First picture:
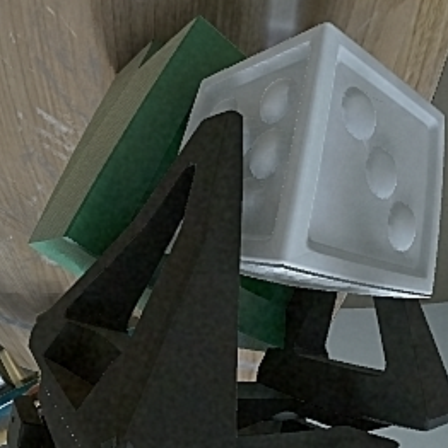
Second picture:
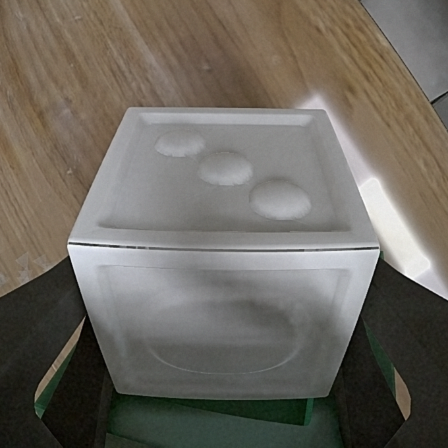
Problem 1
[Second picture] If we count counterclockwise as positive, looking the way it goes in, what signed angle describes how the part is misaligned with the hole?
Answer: 13°
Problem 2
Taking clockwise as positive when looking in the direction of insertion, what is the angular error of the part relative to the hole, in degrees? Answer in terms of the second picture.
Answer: -13°
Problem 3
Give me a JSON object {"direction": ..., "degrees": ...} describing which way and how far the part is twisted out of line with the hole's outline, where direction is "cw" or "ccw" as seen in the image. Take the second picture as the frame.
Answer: {"direction": "ccw", "degrees": 13}
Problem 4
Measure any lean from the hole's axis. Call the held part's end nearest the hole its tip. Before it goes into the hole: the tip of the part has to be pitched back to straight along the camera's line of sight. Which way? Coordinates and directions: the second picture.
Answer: Toward the lens
